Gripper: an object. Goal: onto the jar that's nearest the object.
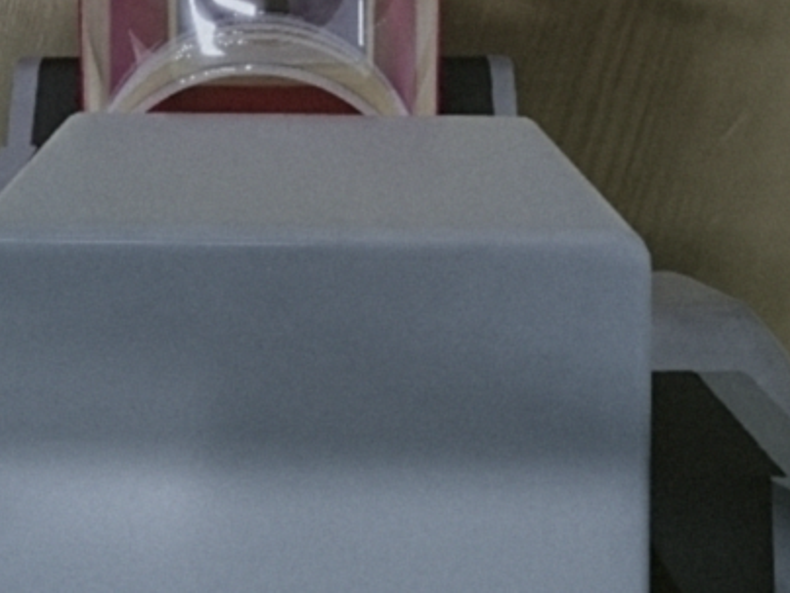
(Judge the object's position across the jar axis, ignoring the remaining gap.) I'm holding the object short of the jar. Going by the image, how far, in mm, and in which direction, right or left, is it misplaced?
5.6 mm, right
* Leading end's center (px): (299, 354)
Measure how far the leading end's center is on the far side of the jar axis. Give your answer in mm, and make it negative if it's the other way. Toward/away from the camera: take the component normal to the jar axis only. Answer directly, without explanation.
11.4
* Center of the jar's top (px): (253, 242)
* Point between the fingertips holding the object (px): (299, 433)
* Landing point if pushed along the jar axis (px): (298, 333)
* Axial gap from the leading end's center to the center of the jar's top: 3.4 mm
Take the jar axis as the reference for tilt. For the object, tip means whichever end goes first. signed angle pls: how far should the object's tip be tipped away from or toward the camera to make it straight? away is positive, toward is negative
-6°
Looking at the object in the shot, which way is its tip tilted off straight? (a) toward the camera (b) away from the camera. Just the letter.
b
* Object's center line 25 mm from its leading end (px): (299, 540)
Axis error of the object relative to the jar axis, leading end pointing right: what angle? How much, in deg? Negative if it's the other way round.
1
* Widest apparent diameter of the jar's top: 365 px
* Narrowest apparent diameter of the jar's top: 348 px
